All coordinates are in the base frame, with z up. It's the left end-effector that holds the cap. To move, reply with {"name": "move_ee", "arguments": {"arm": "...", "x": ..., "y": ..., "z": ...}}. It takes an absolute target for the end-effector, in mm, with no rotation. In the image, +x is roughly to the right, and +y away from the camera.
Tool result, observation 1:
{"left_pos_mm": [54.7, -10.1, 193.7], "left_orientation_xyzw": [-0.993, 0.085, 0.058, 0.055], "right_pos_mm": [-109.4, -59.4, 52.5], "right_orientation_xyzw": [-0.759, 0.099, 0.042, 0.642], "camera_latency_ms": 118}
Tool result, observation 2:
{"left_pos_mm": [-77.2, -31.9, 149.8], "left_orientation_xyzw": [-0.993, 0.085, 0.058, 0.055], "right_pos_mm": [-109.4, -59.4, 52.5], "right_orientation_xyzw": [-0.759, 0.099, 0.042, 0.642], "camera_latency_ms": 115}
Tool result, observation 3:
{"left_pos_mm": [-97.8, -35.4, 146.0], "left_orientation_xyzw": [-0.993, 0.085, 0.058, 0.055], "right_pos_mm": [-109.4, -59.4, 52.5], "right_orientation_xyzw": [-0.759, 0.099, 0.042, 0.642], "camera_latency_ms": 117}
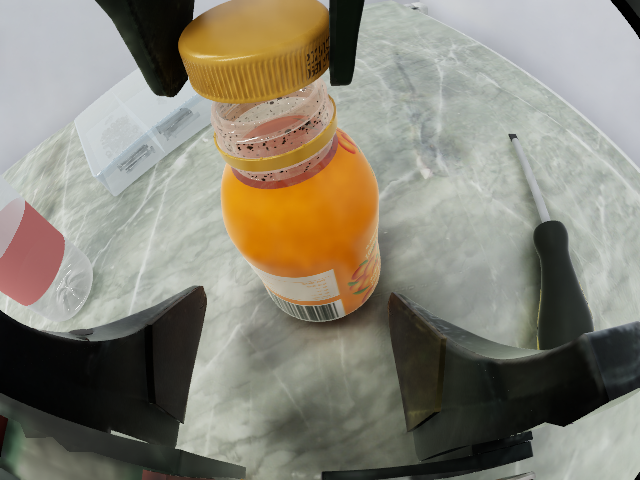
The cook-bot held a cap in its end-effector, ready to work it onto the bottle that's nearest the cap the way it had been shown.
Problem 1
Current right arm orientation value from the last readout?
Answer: [-0.759, 0.099, 0.042, 0.642]
